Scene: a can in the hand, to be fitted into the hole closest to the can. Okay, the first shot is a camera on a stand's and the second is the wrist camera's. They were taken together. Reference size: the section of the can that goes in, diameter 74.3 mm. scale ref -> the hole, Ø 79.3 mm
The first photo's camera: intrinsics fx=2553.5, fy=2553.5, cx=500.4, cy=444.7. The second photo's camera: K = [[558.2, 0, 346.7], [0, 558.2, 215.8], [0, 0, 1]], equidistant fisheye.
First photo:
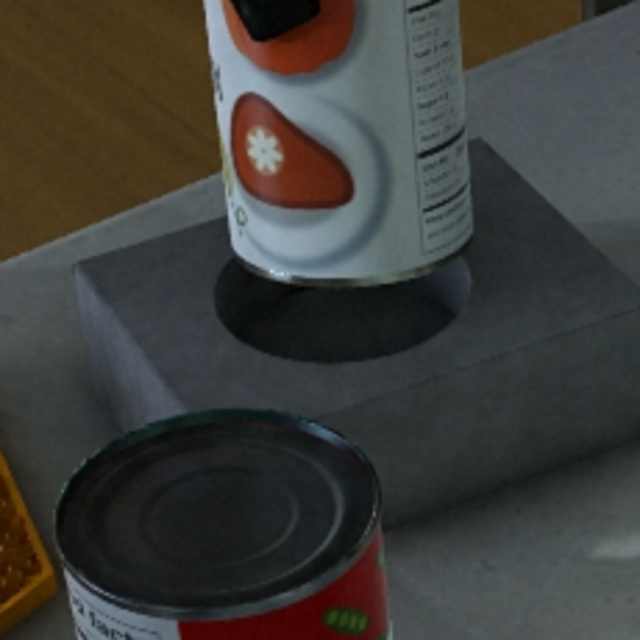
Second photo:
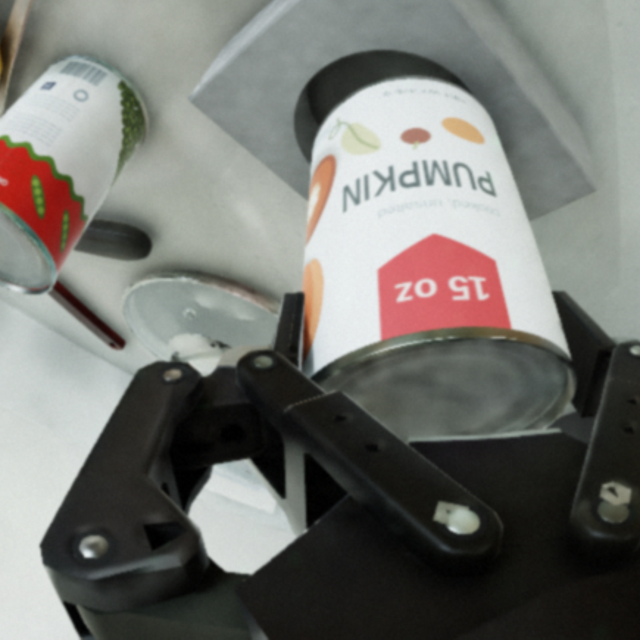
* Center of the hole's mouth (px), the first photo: [342, 287]
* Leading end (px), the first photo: [353, 242]
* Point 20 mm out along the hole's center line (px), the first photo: [336, 231]
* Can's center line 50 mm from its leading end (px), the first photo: [339, 85]
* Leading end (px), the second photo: [405, 156]
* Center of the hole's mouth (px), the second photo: [387, 134]
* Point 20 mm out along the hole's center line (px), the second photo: [381, 165]
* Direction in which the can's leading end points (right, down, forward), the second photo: [-0.01, -0.68, 0.74]
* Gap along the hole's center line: 10.8 mm
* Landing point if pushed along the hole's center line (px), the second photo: [407, 139]
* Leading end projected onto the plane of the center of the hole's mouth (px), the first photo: [355, 272]
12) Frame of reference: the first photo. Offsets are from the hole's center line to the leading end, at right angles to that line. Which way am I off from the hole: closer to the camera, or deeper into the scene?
Deeper into the scene.
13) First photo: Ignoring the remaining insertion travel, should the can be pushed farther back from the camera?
No.
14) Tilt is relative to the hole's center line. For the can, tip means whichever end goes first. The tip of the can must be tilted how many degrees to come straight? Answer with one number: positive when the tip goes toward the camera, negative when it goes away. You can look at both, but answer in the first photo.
-11°
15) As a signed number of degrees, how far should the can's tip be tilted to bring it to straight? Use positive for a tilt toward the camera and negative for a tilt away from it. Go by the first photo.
-11°
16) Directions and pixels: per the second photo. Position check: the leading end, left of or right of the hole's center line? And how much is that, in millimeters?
Right, 8.6 mm
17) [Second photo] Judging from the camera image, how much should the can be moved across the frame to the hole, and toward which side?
8.6 mm toward the left
